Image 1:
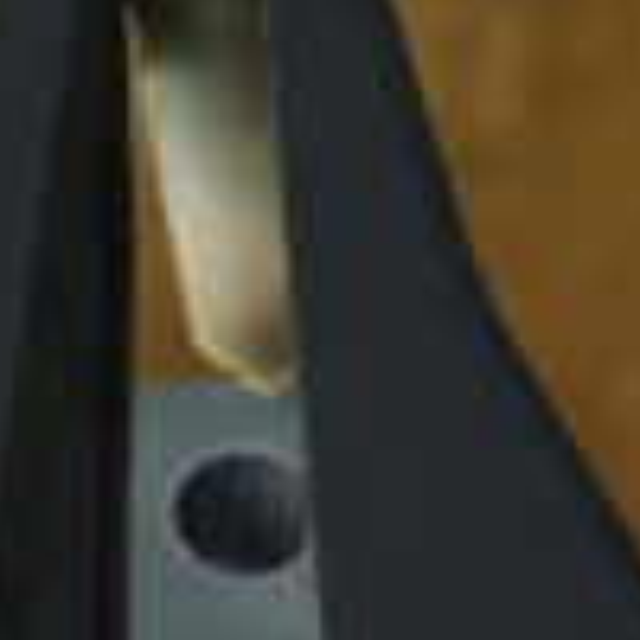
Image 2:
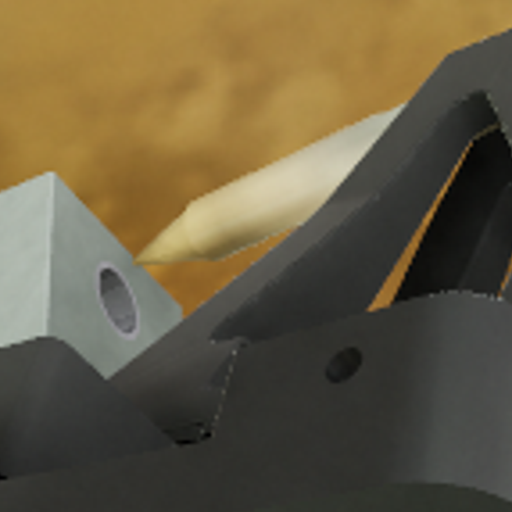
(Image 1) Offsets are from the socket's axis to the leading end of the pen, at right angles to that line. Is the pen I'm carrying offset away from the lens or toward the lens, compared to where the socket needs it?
It's offset away from the lens.

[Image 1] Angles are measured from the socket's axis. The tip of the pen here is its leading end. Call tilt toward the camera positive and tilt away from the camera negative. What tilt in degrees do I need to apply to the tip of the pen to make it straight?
+6°

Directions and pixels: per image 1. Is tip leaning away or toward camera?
away

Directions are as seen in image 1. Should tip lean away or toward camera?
toward

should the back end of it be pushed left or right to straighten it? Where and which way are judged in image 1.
right

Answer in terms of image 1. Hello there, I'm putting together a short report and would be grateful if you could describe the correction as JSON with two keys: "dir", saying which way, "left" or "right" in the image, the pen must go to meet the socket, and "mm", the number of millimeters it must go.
{"dir": "left", "mm": 1.0}

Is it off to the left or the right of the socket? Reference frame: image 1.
right
